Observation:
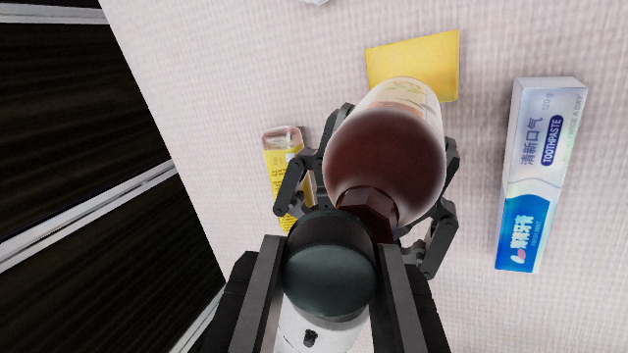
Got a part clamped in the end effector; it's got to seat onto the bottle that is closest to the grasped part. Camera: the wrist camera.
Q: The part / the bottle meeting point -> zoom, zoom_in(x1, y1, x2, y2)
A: zoom_in(240, 100, 450, 310)
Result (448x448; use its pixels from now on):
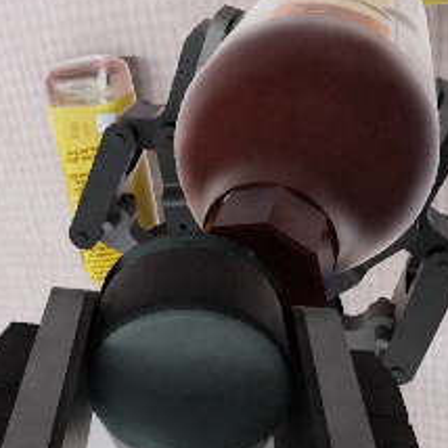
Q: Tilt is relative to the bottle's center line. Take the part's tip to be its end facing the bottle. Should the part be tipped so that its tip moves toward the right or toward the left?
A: Its tip should move toward the right.
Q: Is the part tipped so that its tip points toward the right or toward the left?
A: Its tip points toward the left.
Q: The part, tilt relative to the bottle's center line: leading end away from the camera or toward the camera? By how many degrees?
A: 7 degrees away
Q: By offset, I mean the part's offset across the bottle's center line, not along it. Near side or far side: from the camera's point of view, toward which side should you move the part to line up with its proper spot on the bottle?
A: Near side
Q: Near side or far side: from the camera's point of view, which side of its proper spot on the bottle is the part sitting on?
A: Far side
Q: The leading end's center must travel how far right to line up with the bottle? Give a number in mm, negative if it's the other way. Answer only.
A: 8.2
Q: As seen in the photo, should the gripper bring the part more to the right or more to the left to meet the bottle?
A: It should bring it more to the right.
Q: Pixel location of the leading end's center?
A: (190, 311)
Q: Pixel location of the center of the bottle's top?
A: (255, 281)
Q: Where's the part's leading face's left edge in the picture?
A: (100, 288)
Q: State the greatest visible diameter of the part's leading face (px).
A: 184
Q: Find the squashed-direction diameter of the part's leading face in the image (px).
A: 149
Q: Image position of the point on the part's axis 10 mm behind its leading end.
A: (189, 354)
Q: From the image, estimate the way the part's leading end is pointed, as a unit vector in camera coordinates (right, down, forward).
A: [0.06, -0.41, 0.91]
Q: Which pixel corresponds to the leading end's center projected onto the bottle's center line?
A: (245, 312)
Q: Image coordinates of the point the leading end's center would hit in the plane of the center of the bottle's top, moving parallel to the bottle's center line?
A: (202, 281)
